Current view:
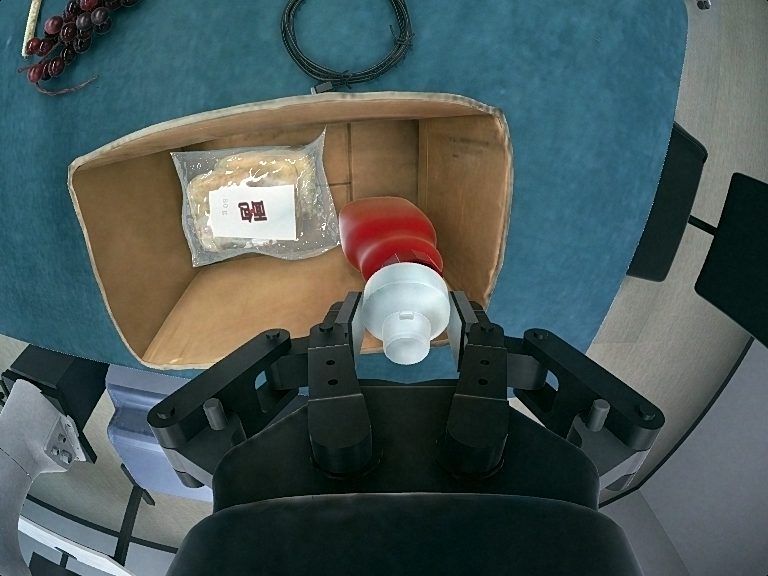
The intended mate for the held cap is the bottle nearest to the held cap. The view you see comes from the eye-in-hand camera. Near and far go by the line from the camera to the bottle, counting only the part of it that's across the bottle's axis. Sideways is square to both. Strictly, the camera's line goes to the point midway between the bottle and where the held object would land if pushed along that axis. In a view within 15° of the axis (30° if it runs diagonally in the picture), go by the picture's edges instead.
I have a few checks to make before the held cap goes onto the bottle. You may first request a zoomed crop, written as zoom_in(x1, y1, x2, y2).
zoom_in(310, 220, 480, 390)
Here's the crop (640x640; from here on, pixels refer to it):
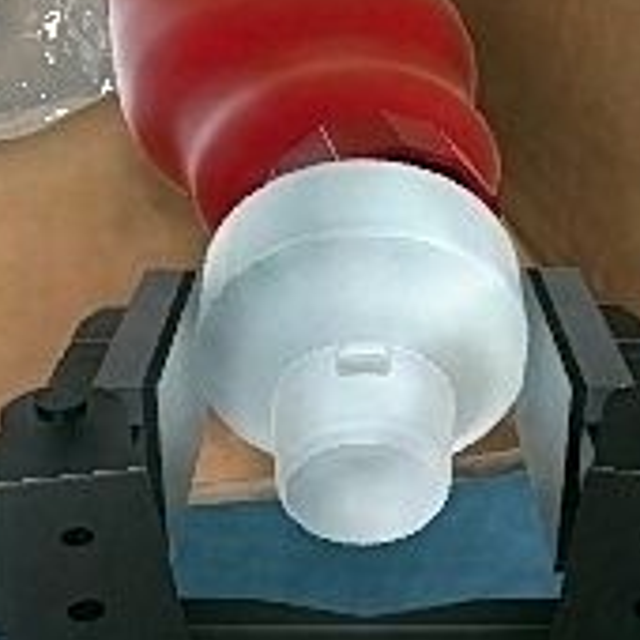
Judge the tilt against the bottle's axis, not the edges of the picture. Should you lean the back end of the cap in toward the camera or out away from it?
toward
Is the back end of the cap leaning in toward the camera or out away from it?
away
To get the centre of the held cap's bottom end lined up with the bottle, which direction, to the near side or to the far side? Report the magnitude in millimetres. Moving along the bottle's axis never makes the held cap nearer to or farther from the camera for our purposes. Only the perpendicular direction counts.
7.1 mm to the far side
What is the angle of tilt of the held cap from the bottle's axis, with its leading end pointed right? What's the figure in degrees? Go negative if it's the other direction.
15
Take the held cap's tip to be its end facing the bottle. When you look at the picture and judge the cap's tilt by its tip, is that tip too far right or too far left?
The tip is too far right.
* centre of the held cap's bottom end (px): (361, 287)
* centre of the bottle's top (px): (388, 258)
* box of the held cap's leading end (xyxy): [203, 157, 517, 398]
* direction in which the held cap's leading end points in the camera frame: [0.04, -0.63, 0.78]
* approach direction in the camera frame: [-0.16, -0.47, 0.87]
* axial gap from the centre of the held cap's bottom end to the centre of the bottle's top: 15.3 mm
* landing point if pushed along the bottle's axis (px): (338, 234)
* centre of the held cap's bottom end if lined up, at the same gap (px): (415, 311)
